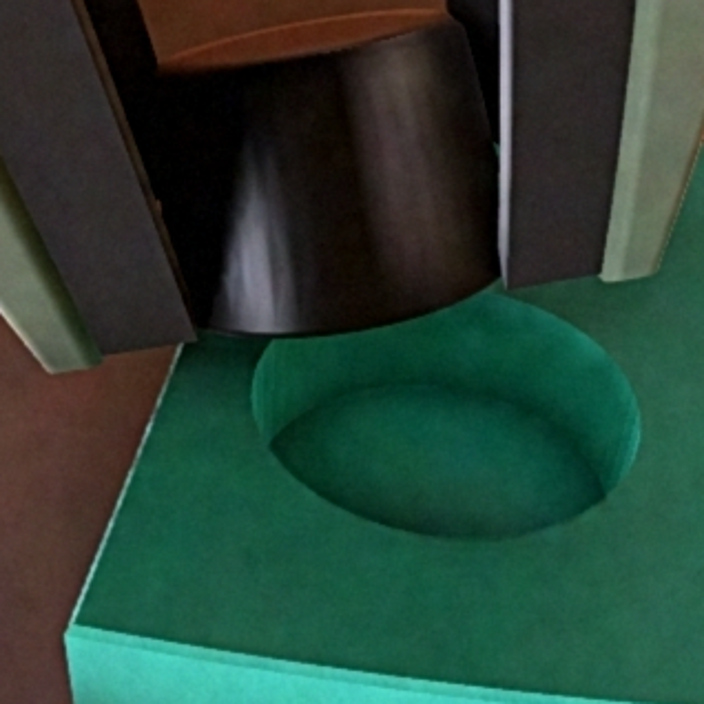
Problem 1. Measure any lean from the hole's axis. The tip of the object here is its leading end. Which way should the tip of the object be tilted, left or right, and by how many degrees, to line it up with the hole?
Left, 13 degrees
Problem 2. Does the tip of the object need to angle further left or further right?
Further left
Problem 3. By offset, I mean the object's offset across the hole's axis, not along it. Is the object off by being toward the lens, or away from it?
Away from the lens, 5.9 mm.
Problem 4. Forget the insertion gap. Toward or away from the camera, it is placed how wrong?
Too far away from the camera
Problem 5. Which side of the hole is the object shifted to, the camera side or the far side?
The far side, 5.9 mm.
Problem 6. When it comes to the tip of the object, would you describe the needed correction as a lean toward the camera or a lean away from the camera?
Away
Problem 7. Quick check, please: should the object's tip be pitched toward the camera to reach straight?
No
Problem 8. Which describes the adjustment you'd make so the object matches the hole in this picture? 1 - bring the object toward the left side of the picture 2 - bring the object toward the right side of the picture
2
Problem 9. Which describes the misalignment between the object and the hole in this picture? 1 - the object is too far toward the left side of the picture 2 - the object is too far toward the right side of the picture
1
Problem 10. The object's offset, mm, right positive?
-9.6 mm
